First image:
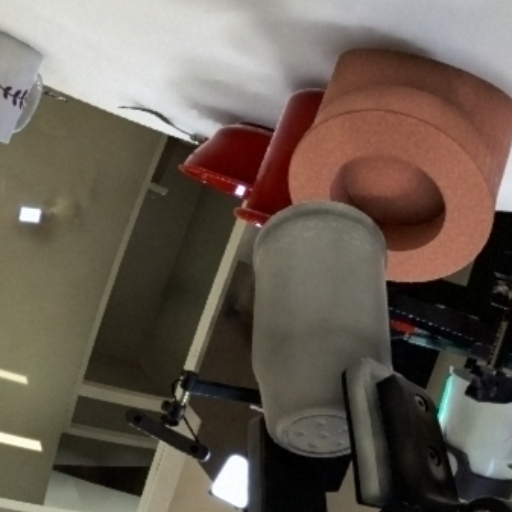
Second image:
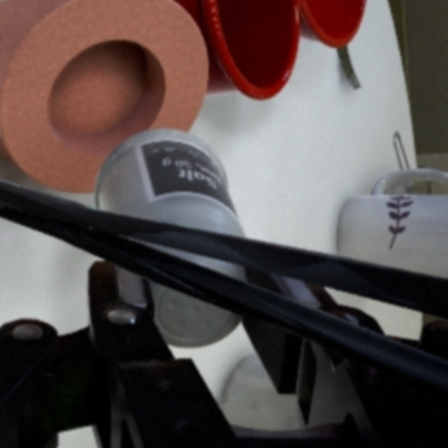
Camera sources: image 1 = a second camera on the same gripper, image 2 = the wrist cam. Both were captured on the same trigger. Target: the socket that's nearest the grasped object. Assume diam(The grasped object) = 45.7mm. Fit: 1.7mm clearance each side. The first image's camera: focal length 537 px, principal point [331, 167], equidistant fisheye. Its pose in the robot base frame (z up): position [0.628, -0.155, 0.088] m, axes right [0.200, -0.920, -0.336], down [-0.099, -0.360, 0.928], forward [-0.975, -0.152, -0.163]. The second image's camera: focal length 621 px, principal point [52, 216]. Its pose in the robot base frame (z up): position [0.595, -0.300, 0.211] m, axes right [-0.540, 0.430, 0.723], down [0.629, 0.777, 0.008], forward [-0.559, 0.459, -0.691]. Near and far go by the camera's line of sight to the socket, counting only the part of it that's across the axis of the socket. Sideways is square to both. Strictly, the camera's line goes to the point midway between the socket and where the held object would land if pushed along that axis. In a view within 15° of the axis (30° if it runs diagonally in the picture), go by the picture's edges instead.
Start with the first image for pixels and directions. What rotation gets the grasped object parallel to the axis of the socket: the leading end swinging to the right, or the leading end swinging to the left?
right
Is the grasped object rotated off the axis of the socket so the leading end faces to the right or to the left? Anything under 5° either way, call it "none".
left
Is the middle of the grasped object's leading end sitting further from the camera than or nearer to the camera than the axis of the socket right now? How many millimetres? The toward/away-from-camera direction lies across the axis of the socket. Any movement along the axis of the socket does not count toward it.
nearer, 3.4 mm
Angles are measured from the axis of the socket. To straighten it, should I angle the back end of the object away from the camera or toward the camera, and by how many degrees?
Away from the camera, 12 degrees
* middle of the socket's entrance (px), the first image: [386, 205]
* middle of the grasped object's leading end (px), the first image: [320, 254]
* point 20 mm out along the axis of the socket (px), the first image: [372, 237]
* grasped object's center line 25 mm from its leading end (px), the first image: [320, 304]
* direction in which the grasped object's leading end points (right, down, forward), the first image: [-0.02, -0.50, 0.87]
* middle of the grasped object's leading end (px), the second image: [159, 189]
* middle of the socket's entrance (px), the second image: [107, 101]
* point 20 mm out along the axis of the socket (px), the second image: [127, 125]
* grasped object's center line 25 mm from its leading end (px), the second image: [168, 222]
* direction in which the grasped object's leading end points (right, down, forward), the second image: [0.03, -0.46, 0.89]
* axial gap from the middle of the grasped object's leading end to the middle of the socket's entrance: 42.5 mm
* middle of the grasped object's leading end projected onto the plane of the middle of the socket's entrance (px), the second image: [114, 131]
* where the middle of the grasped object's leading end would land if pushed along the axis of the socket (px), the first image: [357, 184]
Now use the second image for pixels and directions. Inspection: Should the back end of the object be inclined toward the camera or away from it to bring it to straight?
The back end should be inclined 20° away from the camera.
